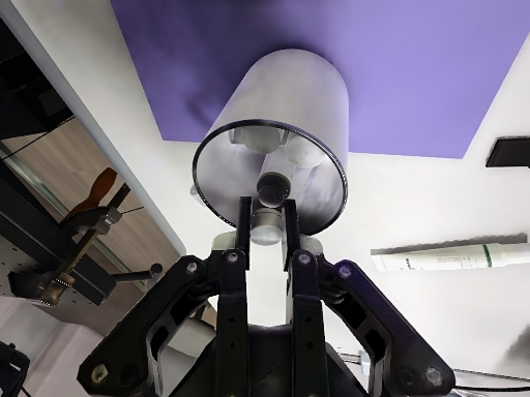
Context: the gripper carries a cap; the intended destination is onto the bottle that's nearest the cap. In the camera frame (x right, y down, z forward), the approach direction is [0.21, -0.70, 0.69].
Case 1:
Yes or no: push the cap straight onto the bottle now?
No. Tilt the cap's back end 12 degrees left, pivoting on its leading end. Shift the cap 0.6 mm left and 1.5 mm to the near side. Then guide it straight on.
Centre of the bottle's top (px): (270, 199)
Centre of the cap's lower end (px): (265, 218)
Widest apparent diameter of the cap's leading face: 34 px
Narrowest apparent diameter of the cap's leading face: 22 px
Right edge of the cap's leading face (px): (282, 220)
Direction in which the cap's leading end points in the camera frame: [0.00, -0.73, 0.69]
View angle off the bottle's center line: 46 degrees
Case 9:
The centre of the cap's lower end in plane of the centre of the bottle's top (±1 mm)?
No
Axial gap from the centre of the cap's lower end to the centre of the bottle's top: 16.1 mm
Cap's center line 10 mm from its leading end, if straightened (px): (262, 231)
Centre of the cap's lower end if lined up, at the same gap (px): (265, 217)
